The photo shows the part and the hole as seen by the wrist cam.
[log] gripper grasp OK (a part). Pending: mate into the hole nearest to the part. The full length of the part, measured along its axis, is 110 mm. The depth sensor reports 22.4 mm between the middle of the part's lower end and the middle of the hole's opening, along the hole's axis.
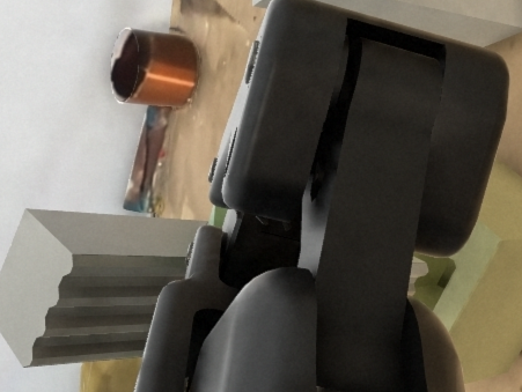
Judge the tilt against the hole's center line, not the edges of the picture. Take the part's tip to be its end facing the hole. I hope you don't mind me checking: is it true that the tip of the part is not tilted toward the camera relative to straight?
Yes

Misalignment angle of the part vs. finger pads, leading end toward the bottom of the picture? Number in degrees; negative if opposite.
1

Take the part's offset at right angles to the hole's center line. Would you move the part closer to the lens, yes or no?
No

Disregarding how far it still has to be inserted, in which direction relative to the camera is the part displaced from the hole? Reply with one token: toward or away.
toward

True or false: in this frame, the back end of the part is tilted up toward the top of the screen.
True

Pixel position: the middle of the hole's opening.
(407, 280)

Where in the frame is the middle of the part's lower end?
(373, 284)

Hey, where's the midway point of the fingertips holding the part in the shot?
(233, 283)

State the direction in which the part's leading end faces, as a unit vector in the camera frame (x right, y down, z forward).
[0.73, 0.15, 0.66]

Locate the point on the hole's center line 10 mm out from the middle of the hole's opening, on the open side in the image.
(386, 283)

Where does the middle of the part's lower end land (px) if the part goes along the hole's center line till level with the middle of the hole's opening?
(423, 278)

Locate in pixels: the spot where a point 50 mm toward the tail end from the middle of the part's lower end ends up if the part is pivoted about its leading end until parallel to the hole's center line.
(237, 301)

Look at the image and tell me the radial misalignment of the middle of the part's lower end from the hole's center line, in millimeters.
7.4 mm
